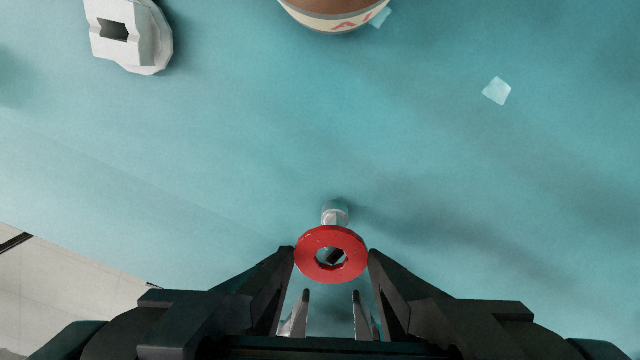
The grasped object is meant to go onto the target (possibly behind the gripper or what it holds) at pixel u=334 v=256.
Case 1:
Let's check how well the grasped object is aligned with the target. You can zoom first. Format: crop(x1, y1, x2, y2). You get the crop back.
crop(290, 190, 400, 300)
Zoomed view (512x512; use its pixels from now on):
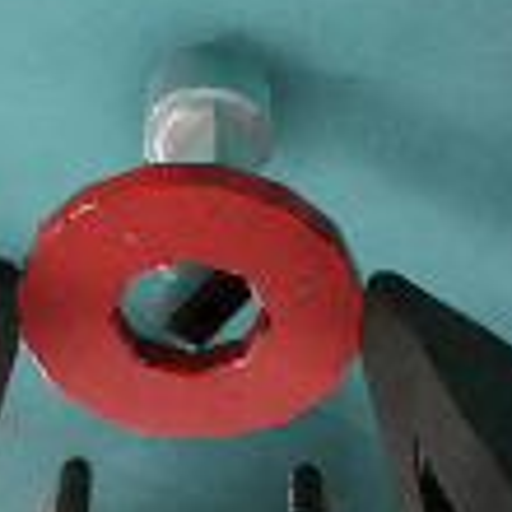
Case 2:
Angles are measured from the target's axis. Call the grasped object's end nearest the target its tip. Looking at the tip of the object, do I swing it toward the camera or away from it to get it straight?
Away
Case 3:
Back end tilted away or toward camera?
away
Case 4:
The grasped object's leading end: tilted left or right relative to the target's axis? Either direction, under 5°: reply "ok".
ok
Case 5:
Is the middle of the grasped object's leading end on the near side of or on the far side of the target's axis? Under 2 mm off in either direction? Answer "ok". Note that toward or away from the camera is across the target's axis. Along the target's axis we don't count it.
Near side
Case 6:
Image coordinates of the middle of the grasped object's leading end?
[189, 292]
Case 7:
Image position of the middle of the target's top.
[207, 309]
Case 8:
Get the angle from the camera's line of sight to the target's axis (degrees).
42°
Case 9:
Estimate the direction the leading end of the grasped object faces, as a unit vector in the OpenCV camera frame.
[0.06, -0.48, 0.88]
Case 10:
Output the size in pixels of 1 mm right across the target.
7.4
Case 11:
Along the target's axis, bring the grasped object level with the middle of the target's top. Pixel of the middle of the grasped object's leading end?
[190, 266]
